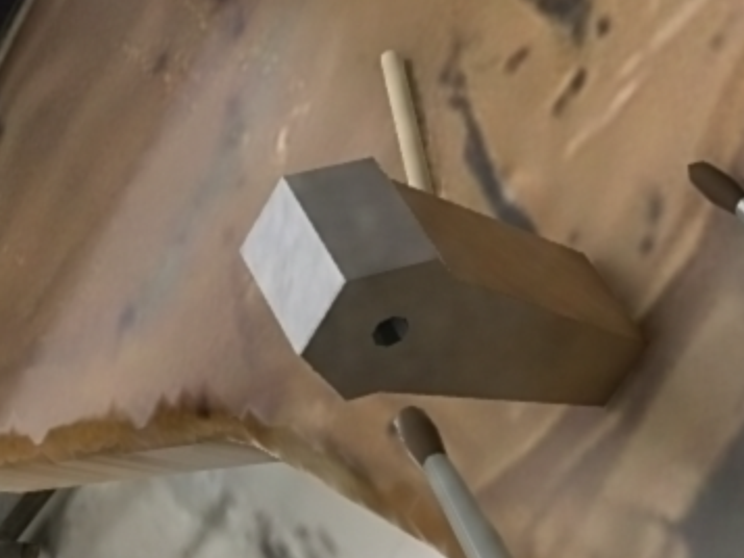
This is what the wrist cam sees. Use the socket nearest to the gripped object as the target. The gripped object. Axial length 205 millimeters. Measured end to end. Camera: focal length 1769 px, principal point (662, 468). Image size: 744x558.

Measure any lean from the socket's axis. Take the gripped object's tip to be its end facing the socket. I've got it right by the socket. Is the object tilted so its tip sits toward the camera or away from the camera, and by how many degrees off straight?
Tip away from the camera, 15°
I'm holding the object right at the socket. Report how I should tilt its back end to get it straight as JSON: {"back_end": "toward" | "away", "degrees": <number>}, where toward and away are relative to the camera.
{"back_end": "away", "degrees": 15}
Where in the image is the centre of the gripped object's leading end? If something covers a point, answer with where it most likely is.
(403, 407)
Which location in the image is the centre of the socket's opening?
(390, 331)
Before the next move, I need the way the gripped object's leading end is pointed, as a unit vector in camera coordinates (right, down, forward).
[-0.40, -0.53, 0.75]
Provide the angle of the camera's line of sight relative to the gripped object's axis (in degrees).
35 degrees
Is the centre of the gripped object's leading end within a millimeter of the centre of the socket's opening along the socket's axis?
No
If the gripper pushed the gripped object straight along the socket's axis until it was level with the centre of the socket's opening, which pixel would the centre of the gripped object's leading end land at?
(367, 346)
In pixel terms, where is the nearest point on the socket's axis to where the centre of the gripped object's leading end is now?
(427, 392)
